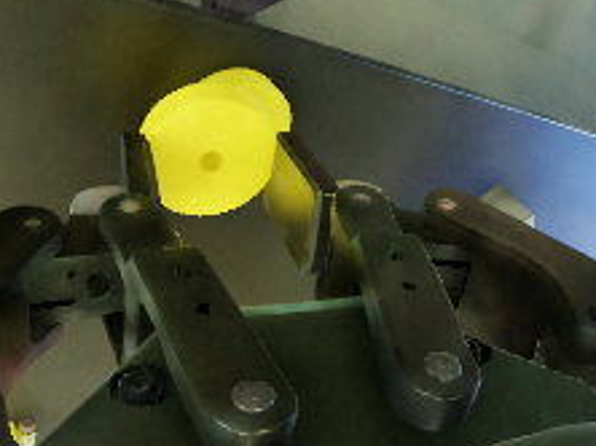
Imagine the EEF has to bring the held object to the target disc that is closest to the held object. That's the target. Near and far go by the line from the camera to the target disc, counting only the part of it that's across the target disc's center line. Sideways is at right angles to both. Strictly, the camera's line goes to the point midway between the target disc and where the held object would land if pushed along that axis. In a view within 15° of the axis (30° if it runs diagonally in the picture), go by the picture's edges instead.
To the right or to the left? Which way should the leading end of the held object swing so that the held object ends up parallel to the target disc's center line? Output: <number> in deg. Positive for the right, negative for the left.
-8

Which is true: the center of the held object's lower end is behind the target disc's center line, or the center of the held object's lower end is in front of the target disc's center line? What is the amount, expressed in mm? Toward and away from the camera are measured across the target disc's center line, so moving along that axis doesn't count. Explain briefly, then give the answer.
Leading end at [204, 139], target disc at [238, 138]
Gap along the axis ≈ 6.9 mm
Pushed straight on, it lands at [194, 125]
Its miss has a component of 36.2 px toward the viewer
Scale that way ≈ 2.5 px/mm
Offset = 36.2 / 2.5 = 14.5 mm
So: 14.5 mm in front

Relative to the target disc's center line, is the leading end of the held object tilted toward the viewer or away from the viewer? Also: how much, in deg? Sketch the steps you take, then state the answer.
Leading end at [204, 139]
10 mm back along its center line: [210, 160]
If it were straight, that would be at [218, 162]
The difference has a component of 5.1 px toward the viewer
At about 2.67 px/mm, that's 5.1 / 2.67 = 1.9 mm
Its tail end leans asin(1.9 / 10) = 11° that way, so its leading end points away from the viewer
So: 11° away

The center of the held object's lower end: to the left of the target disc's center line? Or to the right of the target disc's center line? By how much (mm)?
8.2 mm left

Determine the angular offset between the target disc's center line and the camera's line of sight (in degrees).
46

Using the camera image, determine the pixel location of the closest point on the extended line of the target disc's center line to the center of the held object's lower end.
[248, 152]
